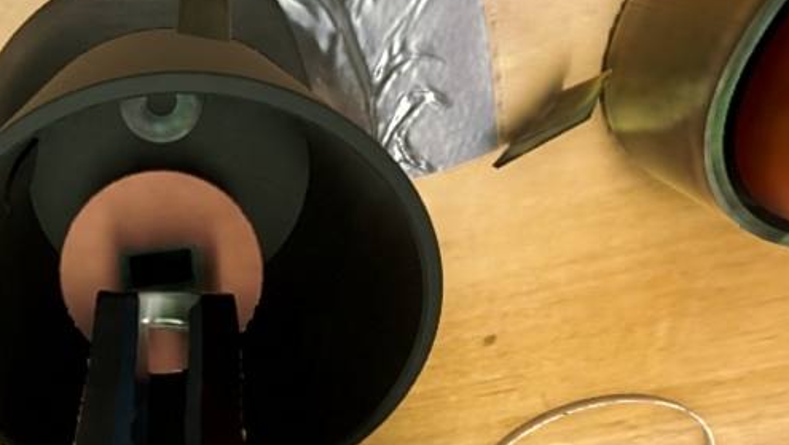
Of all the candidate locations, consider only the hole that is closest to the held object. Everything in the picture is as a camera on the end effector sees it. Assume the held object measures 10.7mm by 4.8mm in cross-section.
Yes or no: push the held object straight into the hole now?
No. Tilt the held object's tail end 3° right and 13° down in the image, pivoting on its leading end. Roll it 10° counterclockwise, as seen from its tail end. Move the held object 2.8 mm left and 8.6 mm up in the image. Then guide it straight in.

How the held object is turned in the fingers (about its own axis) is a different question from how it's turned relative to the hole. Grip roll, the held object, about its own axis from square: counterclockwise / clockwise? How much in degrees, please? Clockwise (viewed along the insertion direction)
2° clockwise

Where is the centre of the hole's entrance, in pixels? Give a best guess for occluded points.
(160, 271)

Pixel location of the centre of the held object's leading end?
(174, 318)

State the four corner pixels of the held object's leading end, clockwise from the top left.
(151, 304), (198, 306), (197, 331), (150, 329)

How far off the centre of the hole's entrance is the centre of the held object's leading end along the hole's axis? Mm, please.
Unclear from nearly end-on: roughly 3 to 14 mm. A look from the side would settle it.

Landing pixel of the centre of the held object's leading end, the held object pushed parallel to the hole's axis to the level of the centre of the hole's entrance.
(174, 313)

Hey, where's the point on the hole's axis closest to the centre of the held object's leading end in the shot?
(160, 273)

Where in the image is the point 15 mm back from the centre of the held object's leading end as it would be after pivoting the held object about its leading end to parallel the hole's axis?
(176, 333)
